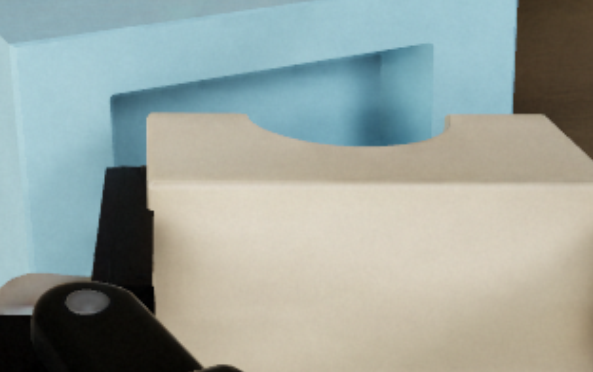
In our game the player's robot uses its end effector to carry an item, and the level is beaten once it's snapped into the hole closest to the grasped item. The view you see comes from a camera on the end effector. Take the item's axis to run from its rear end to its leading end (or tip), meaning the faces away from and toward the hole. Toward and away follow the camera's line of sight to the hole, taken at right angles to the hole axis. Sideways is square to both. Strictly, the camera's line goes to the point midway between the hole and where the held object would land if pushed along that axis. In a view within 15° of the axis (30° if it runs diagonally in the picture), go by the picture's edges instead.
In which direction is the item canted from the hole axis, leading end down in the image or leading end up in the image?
up
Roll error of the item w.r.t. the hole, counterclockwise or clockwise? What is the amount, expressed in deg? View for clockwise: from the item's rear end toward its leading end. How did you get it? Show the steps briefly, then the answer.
Across its leading end, its midline runs from (146, 199) to (535, 201)
Matched to the hole, that would run from (146, 210) to (536, 190)
So it's rolled about 3° clockwise
=> clockwise, 3 degrees
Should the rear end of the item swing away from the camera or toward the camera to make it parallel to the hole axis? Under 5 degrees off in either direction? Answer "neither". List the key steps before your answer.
Leading end at (341, 200)
20 mm back along its center line: (365, 256)
If it were straight, that would be at (413, 251)
The difference has a component of 30.3 px toward the camera
At about 5.61 px/mm, that's 30.3 / 5.61 = 5.4 mm
Its rear end leans asin(5.4 / 20) = 16° that way, so its leading end points away from the camera
=> away
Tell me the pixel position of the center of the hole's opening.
(281, 149)
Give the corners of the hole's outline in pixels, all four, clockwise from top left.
(109, 94), (433, 42), (430, 196), (120, 263)
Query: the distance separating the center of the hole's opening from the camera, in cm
20.1 cm
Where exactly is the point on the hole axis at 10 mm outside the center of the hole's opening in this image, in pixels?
(309, 168)
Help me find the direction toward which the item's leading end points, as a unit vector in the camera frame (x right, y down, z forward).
[0.00, -0.28, 0.96]
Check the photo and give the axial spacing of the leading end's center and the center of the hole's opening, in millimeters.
23.1 mm
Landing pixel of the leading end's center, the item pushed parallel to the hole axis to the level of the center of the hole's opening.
(274, 153)
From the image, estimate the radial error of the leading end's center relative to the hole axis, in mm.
1.5 mm
